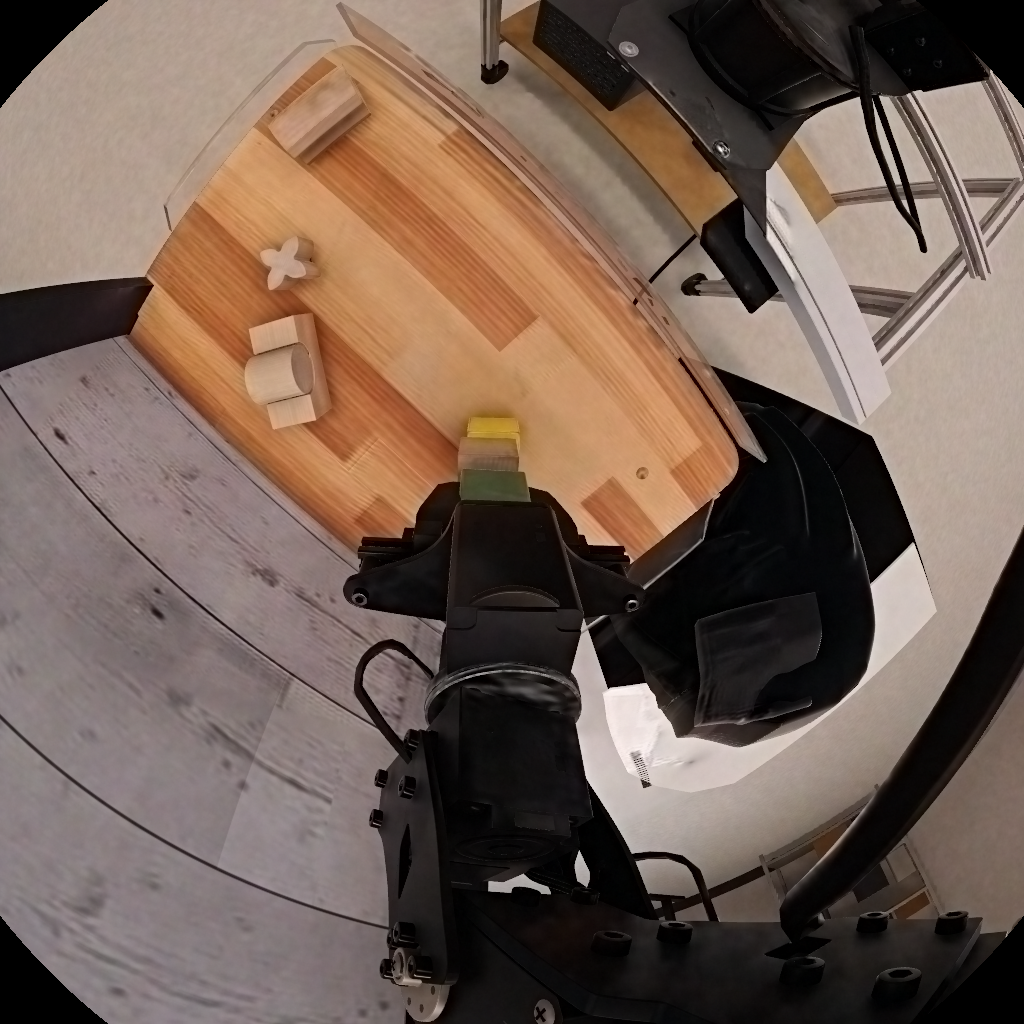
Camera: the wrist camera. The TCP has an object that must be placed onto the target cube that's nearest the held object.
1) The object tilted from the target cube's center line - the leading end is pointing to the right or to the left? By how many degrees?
1° left
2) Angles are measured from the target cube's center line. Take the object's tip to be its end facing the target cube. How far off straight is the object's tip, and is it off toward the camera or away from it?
5°, toward the camera
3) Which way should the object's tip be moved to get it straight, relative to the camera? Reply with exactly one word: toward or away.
away
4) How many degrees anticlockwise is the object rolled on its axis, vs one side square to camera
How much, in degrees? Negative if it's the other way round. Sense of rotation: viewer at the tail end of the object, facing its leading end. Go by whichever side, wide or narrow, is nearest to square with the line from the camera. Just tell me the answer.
-6
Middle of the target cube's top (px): [487, 483]
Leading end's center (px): [491, 497]
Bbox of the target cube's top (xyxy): [456, 454, 519, 510]
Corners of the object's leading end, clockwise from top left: [461, 467], [525, 470], [519, 524], [459, 522]
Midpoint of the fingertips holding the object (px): [491, 506]
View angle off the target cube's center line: 23°
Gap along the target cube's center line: 16 mm
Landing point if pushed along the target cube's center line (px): [491, 483]
